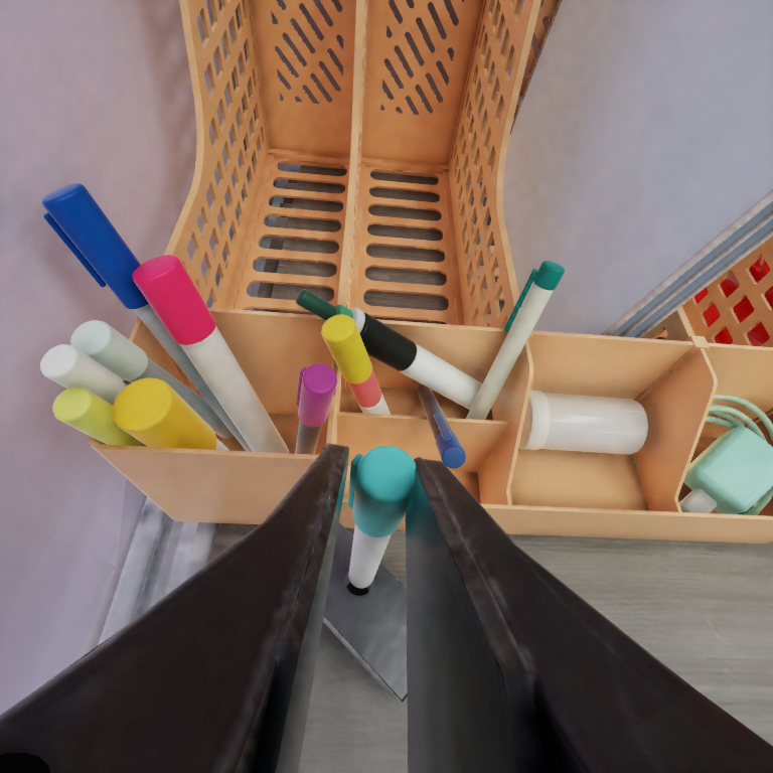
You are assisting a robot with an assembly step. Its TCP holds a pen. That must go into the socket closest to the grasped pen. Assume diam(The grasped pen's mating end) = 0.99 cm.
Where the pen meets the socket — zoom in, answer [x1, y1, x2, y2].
[300, 520, 410, 630]
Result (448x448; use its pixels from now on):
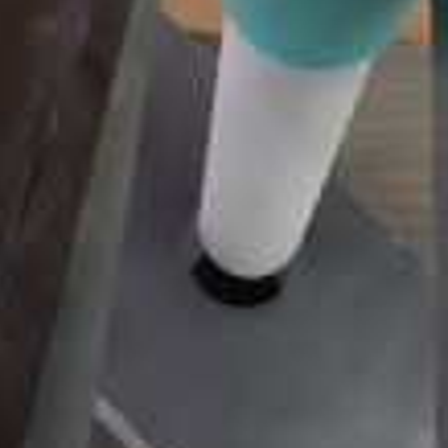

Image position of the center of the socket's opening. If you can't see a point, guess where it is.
(244, 243)

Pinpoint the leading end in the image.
(251, 223)

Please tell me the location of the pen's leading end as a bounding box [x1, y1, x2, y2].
[199, 168, 302, 279]

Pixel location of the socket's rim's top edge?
(246, 181)

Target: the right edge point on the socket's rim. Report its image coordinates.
(303, 244)

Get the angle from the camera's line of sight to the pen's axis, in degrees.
10.1

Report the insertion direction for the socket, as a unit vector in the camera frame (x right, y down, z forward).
[-0.09, 0.53, 0.84]

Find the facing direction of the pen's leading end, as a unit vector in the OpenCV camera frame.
[-0.10, 0.54, 0.84]

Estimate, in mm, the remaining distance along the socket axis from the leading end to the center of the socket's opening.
Hard to tell from nearly end-on: roughly 0 to 7 mm. A side view would help.

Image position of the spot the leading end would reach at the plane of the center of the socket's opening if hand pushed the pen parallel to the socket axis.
(250, 225)

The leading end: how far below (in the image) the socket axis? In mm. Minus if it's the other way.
-1.6

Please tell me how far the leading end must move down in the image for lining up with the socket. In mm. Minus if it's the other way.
+1.6

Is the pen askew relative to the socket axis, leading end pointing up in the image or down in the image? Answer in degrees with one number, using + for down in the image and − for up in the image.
+0.6
